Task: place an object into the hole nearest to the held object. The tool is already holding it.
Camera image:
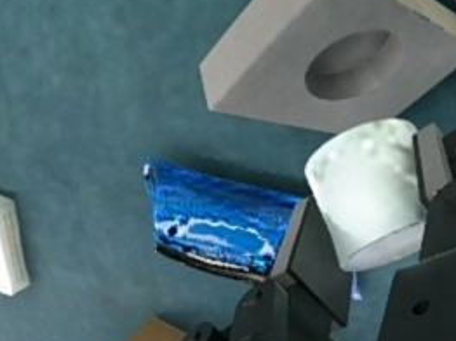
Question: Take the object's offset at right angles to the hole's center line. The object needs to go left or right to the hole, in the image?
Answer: Right
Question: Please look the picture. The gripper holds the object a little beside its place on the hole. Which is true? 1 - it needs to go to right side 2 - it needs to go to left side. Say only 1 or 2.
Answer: 1
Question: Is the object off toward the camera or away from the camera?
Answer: toward the camera
